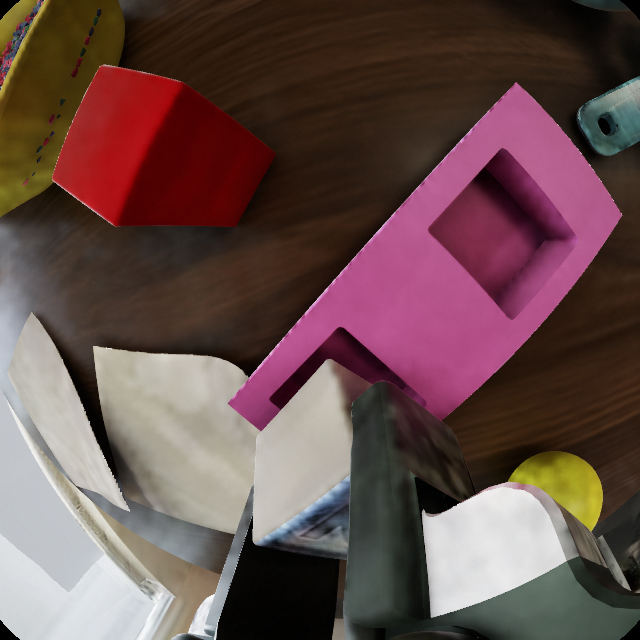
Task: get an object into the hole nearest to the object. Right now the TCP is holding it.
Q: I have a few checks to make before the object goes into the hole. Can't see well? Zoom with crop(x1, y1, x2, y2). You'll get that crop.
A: crop(250, 230, 550, 530)
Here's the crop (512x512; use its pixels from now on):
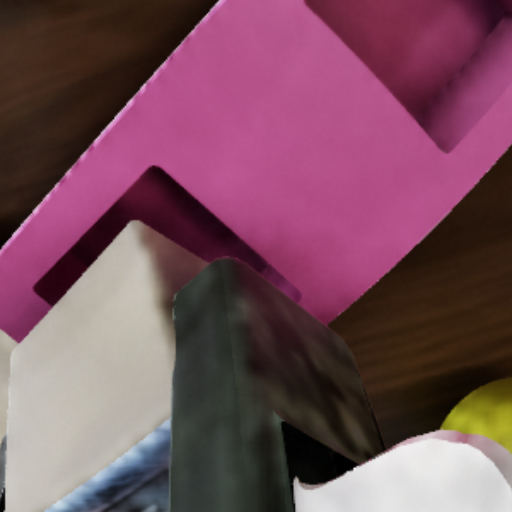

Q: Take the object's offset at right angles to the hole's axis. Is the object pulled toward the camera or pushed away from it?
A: pushed

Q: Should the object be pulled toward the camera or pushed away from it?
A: pulled

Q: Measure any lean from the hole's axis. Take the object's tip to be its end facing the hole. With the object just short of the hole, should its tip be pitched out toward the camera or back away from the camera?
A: Back away from the camera

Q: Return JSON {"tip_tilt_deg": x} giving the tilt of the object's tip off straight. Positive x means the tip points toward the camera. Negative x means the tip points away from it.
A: {"tip_tilt_deg": 6}

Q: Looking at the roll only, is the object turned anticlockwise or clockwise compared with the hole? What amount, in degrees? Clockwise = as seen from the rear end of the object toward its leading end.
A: 2° anticlockwise

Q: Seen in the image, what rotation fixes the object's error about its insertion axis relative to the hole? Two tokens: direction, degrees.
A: clockwise 2

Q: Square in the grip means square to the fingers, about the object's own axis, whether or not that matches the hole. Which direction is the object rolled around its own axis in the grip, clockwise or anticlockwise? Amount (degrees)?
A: 1° anticlockwise

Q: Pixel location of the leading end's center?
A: (150, 332)

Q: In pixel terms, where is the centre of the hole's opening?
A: (164, 295)

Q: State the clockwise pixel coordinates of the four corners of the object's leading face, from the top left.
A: (131, 212), (282, 305), (162, 414), (9, 351)

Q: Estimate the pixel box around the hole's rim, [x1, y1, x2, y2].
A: [30, 160, 304, 399]

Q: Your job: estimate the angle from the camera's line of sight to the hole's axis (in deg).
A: 31

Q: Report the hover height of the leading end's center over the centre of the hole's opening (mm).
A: 7

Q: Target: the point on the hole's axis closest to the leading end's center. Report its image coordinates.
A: (160, 322)

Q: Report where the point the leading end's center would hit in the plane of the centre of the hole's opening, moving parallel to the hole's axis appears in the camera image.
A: (155, 305)
